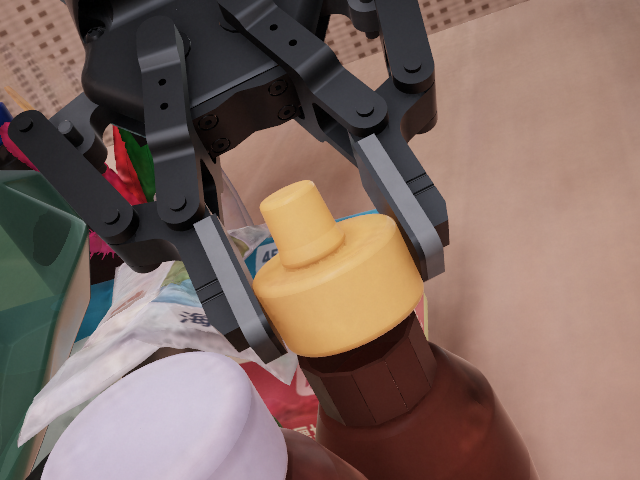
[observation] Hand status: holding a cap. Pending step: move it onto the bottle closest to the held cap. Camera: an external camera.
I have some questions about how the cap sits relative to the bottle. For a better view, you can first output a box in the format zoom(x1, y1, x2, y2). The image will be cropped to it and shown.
zoom(200, 130, 500, 430)
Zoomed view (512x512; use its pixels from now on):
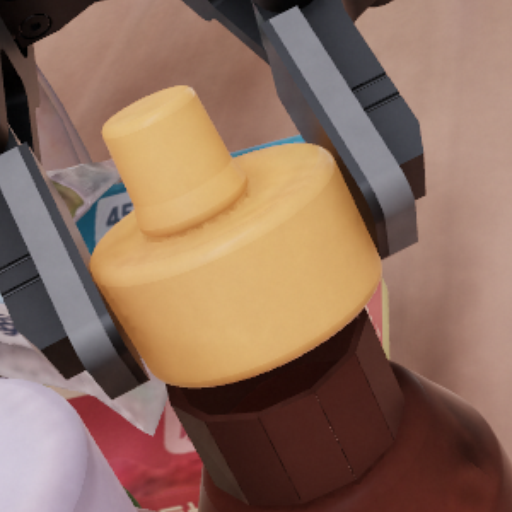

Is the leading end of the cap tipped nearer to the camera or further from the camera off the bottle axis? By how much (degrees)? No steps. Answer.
nearer, 12°

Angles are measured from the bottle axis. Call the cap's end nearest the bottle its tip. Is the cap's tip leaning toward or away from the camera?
It's leaning toward the camera.

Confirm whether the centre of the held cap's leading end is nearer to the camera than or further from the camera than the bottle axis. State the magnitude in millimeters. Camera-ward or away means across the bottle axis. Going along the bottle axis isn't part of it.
nearer, 2.5 mm

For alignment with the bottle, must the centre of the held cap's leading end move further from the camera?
yes
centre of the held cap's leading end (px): (266, 317)
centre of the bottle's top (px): (262, 343)
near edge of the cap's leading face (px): (291, 365)
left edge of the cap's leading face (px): (152, 373)
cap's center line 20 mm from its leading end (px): (213, 207)
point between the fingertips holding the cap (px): (242, 272)
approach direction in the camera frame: [0.39, 0.80, 0.46]
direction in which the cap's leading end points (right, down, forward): [0.42, 0.87, 0.26]
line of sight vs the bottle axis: 55°
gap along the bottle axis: 5.7 mm
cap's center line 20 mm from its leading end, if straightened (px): (218, 217)
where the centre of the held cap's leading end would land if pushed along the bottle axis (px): (280, 345)
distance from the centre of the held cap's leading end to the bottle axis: 3.5 mm
